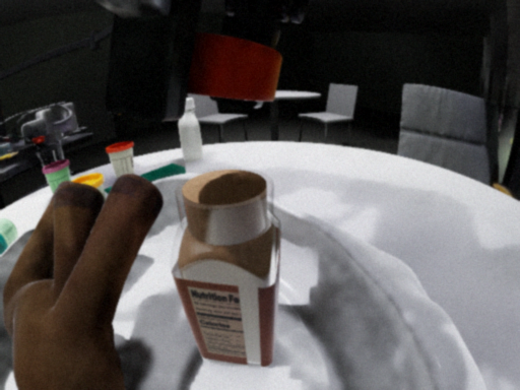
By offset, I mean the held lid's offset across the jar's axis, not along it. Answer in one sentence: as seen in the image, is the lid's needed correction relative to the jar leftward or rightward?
Its needed correction is rightward.
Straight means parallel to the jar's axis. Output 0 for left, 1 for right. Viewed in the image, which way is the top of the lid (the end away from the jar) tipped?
1
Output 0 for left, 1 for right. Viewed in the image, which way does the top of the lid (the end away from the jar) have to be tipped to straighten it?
0
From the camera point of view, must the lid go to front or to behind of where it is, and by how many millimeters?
To behind, 6 mm
